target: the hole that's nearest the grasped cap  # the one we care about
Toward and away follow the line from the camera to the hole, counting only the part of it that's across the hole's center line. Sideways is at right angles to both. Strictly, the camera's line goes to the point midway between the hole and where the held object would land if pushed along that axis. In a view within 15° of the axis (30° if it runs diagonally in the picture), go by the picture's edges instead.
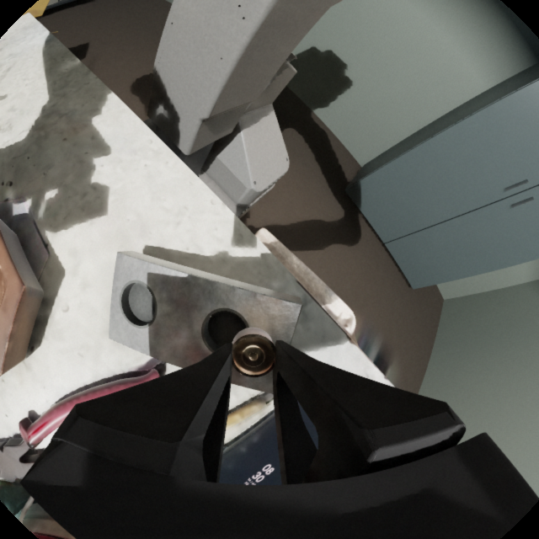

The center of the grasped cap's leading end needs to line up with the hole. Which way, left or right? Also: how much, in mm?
14.7 mm left

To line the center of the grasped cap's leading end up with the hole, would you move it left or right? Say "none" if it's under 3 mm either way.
left

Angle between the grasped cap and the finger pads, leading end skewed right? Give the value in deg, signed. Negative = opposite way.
1

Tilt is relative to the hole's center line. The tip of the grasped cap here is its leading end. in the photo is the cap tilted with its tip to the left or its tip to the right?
left

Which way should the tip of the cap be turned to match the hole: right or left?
Right

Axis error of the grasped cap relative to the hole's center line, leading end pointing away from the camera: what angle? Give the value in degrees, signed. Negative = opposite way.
3
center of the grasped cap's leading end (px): [252, 347]
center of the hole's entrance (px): [225, 333]
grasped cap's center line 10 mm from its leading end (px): [252, 357]
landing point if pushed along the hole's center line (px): [255, 335]
